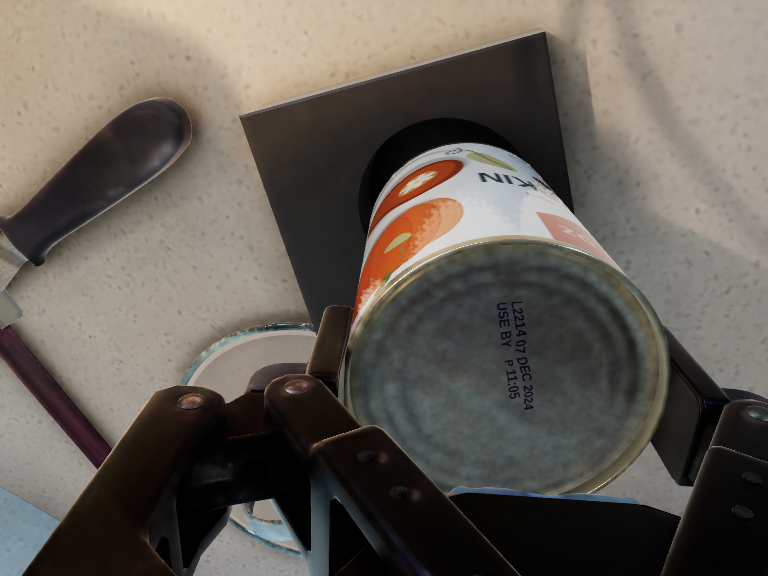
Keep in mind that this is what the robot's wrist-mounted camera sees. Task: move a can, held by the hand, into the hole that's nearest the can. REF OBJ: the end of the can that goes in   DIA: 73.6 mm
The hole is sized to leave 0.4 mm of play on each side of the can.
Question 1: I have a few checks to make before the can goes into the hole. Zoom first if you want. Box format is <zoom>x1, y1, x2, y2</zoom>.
<zoom>210, 30, 670, 490</zoom>
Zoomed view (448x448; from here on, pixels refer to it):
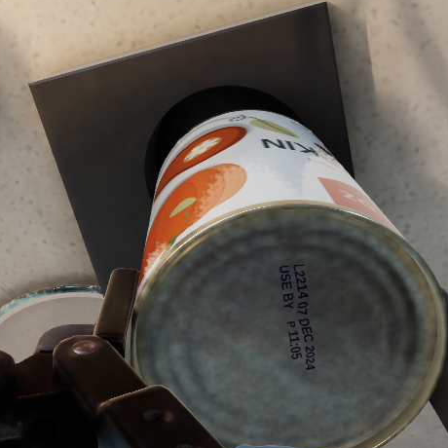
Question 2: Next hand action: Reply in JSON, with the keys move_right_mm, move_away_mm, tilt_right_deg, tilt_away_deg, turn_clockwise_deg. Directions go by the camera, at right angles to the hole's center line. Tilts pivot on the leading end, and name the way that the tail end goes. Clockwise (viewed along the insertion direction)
{"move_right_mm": -9.2, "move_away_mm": -3.3, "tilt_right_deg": -7, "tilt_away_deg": 3, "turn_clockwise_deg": 0}
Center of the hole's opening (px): (229, 173)
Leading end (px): (246, 201)
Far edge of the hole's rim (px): (214, 250)
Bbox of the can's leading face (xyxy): [155, 109, 338, 283]
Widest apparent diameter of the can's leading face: 185 px
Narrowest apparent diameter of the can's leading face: 173 px
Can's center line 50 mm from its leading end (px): (259, 250)
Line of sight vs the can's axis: 19 deg
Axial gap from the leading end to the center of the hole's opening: 20 mm
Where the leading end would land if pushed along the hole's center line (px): (248, 184)
